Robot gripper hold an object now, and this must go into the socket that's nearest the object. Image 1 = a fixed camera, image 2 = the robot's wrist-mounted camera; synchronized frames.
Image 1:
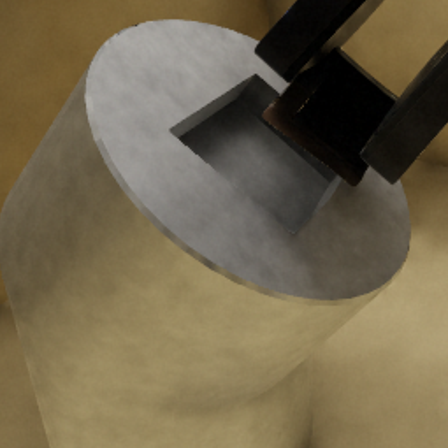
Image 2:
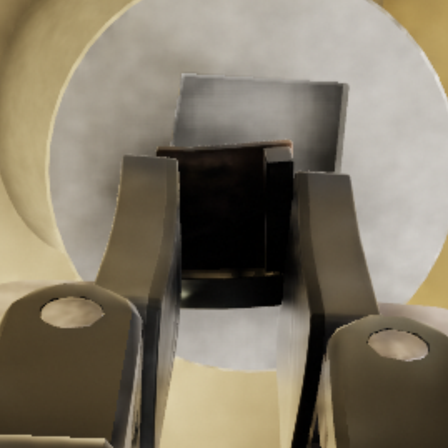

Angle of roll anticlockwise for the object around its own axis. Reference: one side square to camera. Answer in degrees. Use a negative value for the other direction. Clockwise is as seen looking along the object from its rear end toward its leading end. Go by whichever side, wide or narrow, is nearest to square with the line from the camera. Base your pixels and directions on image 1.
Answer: +4
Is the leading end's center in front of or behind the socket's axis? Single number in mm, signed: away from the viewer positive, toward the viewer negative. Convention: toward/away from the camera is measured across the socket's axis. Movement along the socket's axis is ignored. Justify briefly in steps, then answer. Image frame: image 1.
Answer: Leading end at [321, 134], socket at [274, 149]
Gap along the axis ≈ 4.5 mm
Pushed straight in, it lands at [305, 151]
Its miss has a component of 17.6 px away from the viewer
Scale that way ≈ 3.61 px/mm
Offset = 17.6 / 3.61 = 4.9 mm
So: +4.9
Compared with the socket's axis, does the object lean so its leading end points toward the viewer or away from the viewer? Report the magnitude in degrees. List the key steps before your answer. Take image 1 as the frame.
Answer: If it were straight, the object would be seen about 58° from end-on
It's seen about 71° from end-on
Its rear end leans 71 - 58 = 13° away from the viewer, so its leading end points toward the viewer
So: toward, 13 degrees
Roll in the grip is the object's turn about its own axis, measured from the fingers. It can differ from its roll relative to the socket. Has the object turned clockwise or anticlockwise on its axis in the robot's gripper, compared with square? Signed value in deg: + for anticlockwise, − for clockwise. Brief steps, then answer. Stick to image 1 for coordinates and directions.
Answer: Across its leading end, its midline runs from [276, 98] to [364, 168]
Square in the fingers, that would run from [278, 97] to [363, 169]
So it's rolled about 5° anticlockwise
So: +5
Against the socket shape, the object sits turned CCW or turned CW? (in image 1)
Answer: CCW
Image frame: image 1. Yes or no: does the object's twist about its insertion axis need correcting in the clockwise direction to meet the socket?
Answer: Yes
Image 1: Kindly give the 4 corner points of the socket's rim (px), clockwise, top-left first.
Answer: [167, 129], [256, 72], [357, 163], [296, 240]
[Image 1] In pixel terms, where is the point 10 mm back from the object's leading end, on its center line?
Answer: [361, 87]
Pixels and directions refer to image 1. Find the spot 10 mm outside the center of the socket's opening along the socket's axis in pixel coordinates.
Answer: [311, 106]
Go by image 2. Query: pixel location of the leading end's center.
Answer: [223, 217]
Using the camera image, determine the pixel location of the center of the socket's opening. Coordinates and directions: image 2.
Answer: [254, 175]
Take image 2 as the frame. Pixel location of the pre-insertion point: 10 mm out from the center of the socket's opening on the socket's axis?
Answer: [256, 188]
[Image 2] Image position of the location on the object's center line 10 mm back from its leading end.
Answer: [225, 250]
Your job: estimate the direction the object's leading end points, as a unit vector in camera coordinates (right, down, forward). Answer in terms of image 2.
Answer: [-0.05, -0.40, 0.92]
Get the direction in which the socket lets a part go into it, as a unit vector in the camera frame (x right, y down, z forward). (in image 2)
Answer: [-0.04, -0.19, 0.98]
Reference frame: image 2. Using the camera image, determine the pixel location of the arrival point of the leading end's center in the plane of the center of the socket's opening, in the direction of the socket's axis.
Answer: [223, 211]
